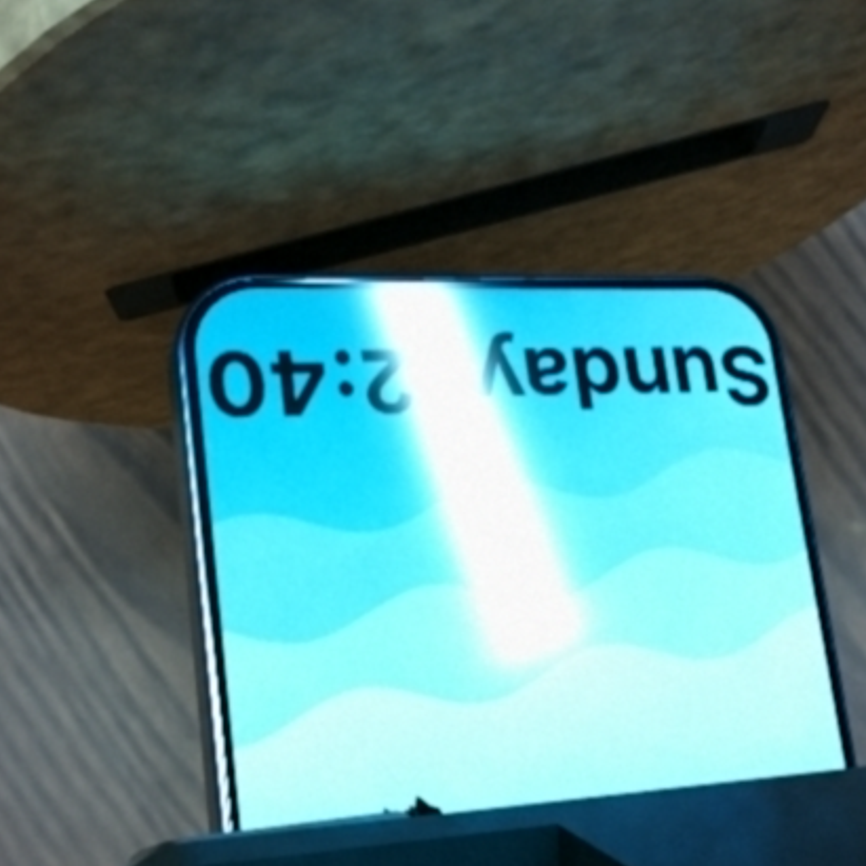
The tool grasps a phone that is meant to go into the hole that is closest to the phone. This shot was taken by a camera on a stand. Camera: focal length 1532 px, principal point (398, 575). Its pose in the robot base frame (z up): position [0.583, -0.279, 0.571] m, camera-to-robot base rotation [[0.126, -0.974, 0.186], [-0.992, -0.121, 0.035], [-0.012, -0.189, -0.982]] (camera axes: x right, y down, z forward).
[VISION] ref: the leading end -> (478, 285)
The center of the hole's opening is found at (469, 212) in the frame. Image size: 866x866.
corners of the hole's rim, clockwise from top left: (167, 275), (769, 117), (753, 153), (179, 304)
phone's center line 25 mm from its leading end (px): (505, 484)
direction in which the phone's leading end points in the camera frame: [-0.12, -0.97, 0.21]
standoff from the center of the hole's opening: 12.5 mm
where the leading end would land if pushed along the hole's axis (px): (450, 192)
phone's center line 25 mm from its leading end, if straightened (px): (536, 479)
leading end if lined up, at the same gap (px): (496, 302)

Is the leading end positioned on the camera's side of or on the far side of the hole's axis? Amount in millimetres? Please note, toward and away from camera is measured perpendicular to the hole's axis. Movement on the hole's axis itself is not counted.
7.6 mm to the camera's side

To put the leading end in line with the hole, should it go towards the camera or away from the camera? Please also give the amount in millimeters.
7.6 mm away

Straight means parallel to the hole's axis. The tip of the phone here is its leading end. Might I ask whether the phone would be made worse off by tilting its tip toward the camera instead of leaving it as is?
No

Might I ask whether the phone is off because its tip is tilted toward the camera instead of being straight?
No

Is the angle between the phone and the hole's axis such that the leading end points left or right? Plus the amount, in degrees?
8° right

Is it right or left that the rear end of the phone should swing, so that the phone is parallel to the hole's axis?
right

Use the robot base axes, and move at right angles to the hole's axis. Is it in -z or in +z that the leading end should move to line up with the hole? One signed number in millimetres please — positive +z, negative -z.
-7.3

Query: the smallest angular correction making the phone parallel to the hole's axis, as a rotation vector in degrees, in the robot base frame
[0, -1, 9]

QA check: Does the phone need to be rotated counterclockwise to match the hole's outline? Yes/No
Yes

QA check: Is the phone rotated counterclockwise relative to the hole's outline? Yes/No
No

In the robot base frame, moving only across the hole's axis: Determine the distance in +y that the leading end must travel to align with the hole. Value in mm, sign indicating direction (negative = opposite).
-2.5

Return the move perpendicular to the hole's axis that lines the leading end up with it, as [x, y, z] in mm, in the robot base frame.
[1.0, -2.5, -7.3]

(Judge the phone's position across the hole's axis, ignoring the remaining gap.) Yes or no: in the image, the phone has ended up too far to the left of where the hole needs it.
Yes

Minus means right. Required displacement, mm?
-1.6 mm

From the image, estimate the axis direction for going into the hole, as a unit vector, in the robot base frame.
[0.92, 0.38, 0.00]
